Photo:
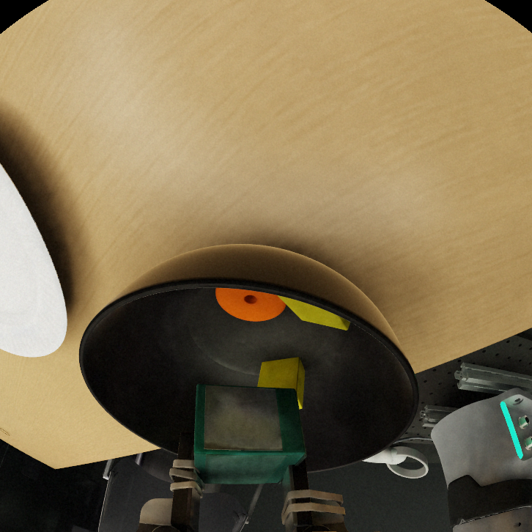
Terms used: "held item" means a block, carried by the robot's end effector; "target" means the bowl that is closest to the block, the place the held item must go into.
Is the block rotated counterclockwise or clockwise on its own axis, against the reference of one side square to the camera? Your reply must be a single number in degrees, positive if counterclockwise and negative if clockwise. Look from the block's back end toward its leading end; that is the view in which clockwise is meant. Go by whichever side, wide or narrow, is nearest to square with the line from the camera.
-9
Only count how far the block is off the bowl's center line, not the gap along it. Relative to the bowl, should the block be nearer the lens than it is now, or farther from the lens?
Farther
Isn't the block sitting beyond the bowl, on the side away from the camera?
No
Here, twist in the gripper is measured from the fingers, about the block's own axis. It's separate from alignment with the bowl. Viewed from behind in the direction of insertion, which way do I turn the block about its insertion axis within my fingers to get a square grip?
Anticlockwise
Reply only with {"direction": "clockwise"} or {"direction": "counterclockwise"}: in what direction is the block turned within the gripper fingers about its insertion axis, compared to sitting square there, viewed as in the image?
{"direction": "clockwise"}
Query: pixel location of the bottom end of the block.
(240,410)
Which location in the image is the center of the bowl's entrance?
(241,422)
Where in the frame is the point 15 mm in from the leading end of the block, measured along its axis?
(242,443)
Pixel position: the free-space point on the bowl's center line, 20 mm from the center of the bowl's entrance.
(235,459)
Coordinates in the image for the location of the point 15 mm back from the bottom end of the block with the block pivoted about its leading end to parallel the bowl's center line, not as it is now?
(235,442)
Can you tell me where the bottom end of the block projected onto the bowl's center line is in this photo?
(239,432)
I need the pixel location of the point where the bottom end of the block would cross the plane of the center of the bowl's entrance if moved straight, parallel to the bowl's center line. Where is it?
(242,398)
